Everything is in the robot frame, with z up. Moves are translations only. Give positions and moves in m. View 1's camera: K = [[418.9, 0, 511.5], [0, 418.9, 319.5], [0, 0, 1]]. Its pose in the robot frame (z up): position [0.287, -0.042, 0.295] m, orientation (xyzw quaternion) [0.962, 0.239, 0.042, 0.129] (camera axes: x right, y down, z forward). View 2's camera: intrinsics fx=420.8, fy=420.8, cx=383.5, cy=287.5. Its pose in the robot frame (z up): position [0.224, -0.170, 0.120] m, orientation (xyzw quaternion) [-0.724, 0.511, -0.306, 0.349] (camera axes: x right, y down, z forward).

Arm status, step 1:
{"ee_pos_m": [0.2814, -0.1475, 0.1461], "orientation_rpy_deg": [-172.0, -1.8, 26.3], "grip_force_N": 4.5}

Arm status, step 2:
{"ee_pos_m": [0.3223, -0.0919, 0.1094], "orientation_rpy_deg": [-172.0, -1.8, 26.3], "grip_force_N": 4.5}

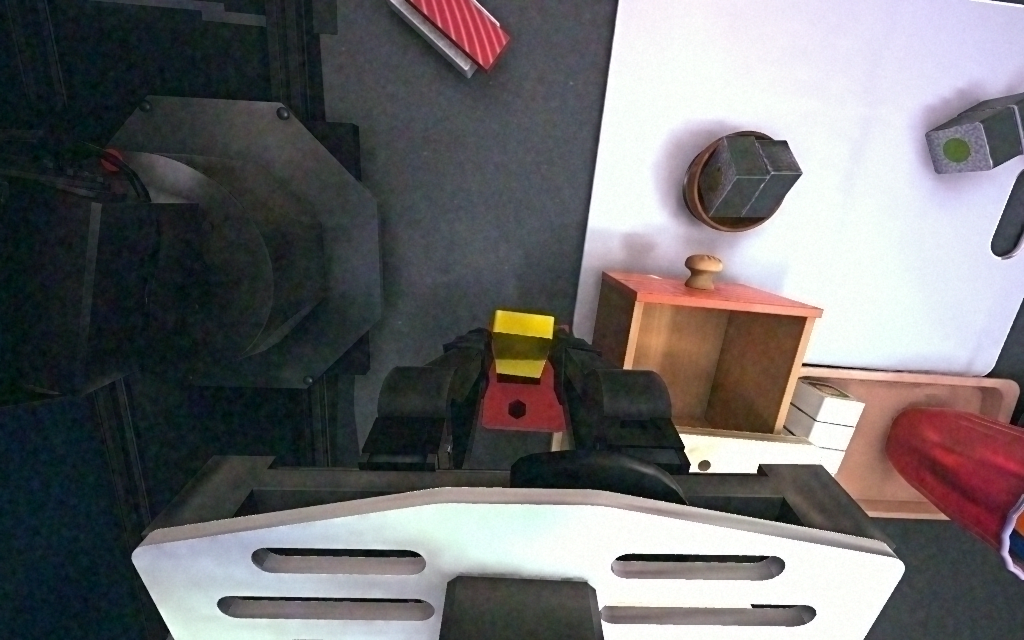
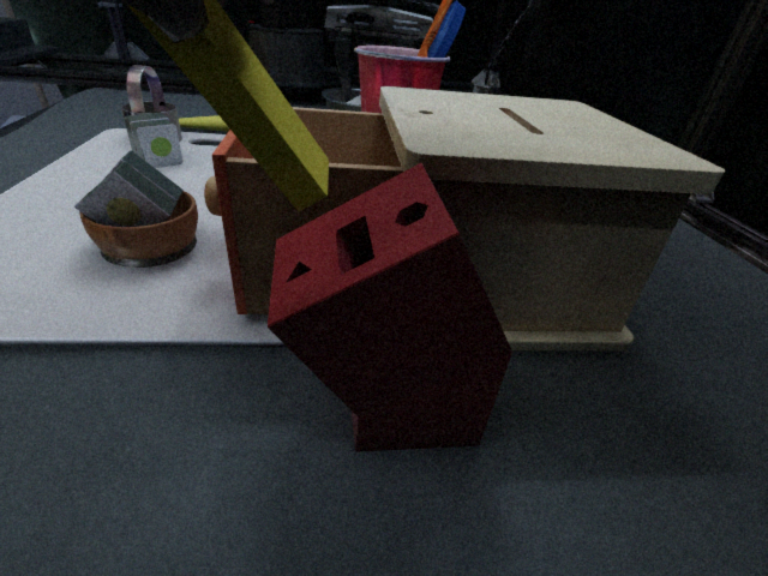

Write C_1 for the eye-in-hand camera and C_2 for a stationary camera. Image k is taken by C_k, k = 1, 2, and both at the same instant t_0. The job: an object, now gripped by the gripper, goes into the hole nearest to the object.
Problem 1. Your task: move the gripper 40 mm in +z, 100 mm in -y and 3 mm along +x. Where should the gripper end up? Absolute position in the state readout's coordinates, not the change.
[0.3253, -0.1919, 0.1494]
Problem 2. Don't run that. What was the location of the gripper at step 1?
[0.2814, -0.1475, 0.1461]
